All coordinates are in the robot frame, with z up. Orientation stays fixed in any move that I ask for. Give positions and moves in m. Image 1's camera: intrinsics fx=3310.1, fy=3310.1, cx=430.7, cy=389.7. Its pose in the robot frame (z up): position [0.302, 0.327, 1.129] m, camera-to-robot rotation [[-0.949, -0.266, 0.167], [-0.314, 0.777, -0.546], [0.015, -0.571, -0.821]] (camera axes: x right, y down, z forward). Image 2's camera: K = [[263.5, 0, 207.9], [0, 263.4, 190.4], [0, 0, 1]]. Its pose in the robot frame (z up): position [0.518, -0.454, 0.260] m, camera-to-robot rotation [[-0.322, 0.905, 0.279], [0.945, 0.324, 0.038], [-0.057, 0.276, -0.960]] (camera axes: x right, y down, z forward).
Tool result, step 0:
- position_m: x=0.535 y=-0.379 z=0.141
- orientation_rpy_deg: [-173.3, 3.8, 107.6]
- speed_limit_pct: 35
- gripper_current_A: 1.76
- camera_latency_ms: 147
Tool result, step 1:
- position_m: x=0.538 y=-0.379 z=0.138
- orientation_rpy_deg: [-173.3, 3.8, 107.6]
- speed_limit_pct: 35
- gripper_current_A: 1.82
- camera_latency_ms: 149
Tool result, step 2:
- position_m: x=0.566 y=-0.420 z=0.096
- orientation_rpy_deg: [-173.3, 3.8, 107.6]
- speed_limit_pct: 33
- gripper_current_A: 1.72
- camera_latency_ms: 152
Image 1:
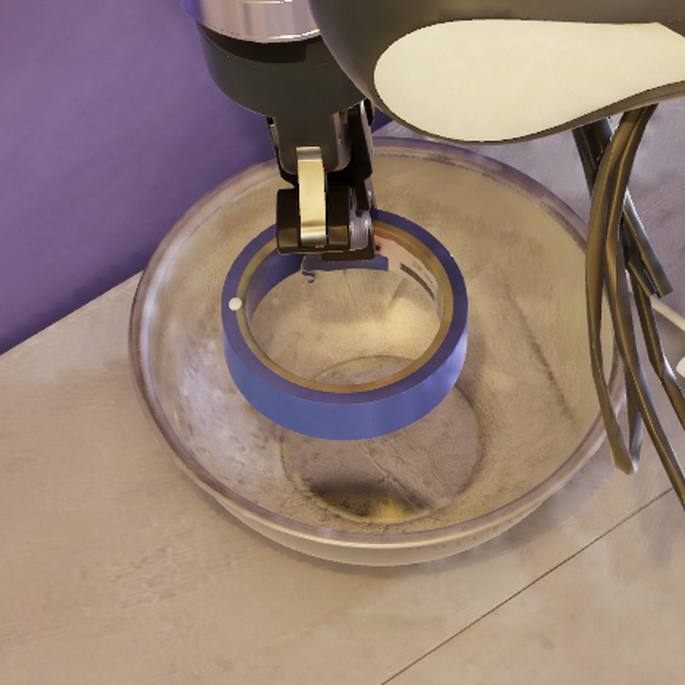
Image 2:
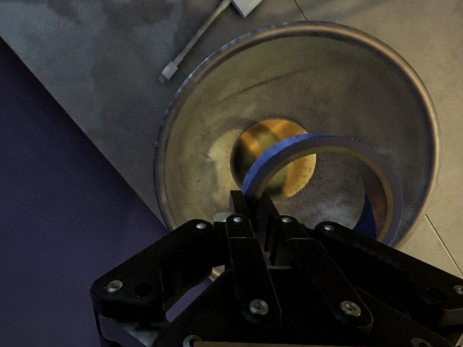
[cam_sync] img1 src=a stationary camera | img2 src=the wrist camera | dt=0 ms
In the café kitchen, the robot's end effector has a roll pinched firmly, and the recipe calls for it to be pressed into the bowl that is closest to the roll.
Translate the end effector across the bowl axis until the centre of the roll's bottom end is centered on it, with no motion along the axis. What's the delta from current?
x=-0.010 y=-0.014 z=0.000
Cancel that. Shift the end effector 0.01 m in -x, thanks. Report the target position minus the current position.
x=-0.010 y=0.000 z=0.000
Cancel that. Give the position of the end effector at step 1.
x=0.538 y=-0.379 z=0.138
